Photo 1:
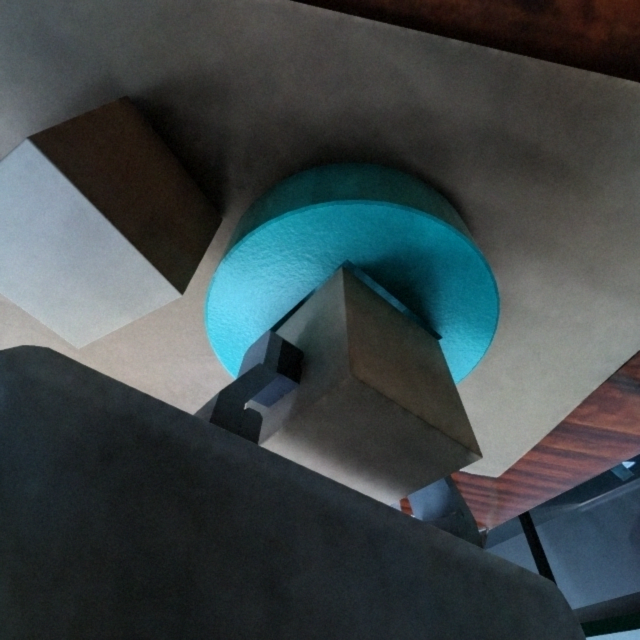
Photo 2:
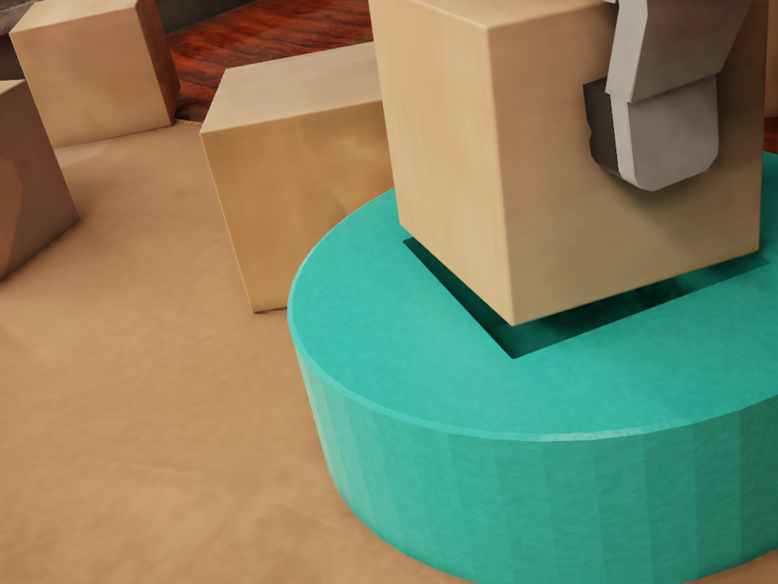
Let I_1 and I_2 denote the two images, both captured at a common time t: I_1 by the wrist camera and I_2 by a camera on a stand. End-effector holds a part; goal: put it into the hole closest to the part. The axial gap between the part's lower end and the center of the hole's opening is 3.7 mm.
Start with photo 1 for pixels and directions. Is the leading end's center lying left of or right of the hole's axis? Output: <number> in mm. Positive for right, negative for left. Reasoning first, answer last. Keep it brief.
Leading end at [347, 345], hole at [349, 338]
Gap along the axis ≈ 3.7 mm
Pushed straight in, it lands at [347, 339]
Its miss has a component of 1.7 px left
Scale that way ≈ 2.14 px/mm
Offset = 1.7 / 2.14 = 0.8 mm
Answer: -0.8

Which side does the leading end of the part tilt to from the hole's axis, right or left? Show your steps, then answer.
Leading end at [347, 345]
50 mm back along its center line: [356, 439]
If it were straight, that would be at [351, 445]
The difference has a component of 4.7 px right
At about 2.83 px/mm, that's 4.7 / 2.83 = 1.7 mm
Its rear end leans asin(1.7 / 50) = 2° that way, so its leading end points left
Answer: Left

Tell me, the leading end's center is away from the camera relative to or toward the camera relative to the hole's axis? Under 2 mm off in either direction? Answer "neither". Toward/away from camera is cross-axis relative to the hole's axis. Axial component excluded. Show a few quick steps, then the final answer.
Photo 1: leading end at [347, 345], hole at [349, 338]
Photo 2: leading end at [565, 237], hole at [571, 250]
Let g be the gap along the axis, d the offset away from photo 1's camera, and s the offset to the right in photo 1
s ≈ -0.8 mm
In photo 1 it looks 2.9 mm out along the axis: 0.7 g + 0.72 d = 2.9
In photo 2 it looks 3.1 mm out along the axis: 0.87 g - 0.46 d - 0.14 s = 3.1
Solving: g = 3.7 mm, d = 0.5 mm
Answer: neither

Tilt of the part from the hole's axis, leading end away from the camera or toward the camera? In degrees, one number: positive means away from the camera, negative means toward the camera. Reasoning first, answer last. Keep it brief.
If it were straight, the part would be seen about 45° from end-on
It's seen about 41° from end-on
Its rear end leans 45 - 41 = 4° toward the camera, so its leading end points away from the camera
Answer: 4

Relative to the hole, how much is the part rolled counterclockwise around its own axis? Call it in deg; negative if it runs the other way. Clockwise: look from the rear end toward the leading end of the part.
1
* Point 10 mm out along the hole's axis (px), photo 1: [349, 354]
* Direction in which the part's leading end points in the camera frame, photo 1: [0.00, -0.60, 0.80]
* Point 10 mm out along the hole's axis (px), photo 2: [567, 212]
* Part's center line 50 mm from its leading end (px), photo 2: [555, 16]
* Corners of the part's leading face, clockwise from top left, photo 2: [399, 225], [605, 169], [760, 251], [511, 328]
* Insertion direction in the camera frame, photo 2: [0.18, 0.85, 0.50]
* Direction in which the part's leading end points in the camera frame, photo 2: [0.12, 0.88, 0.45]
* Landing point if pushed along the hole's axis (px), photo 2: [567, 251]
